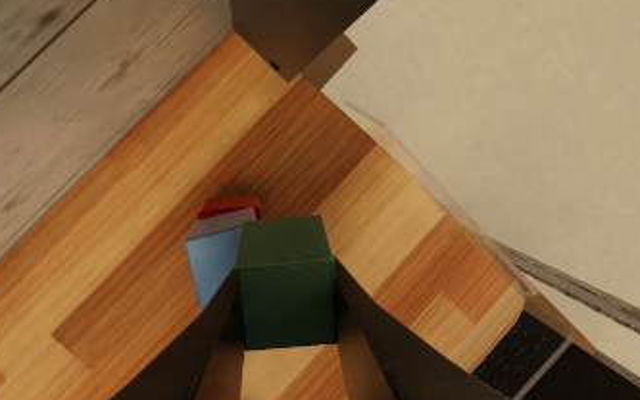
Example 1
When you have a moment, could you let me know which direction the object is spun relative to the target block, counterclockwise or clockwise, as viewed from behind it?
Clockwise

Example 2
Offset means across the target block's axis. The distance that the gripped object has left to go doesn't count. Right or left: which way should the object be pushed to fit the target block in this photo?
It should be pushed to the left.

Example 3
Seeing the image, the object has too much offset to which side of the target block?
The right

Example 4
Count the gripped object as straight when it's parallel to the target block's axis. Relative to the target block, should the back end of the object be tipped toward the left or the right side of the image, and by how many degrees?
Toward the right side, 5 degrees

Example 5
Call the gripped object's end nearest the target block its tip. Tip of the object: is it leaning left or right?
Right.

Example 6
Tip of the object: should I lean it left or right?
Left.

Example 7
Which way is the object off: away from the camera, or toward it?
toward

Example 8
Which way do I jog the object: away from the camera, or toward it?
away

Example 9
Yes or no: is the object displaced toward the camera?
Yes

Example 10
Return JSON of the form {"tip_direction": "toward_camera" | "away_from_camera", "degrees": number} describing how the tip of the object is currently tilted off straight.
{"tip_direction": "toward_camera", "degrees": 12}

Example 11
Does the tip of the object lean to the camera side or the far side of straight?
It leans to the camera side, by 12°.
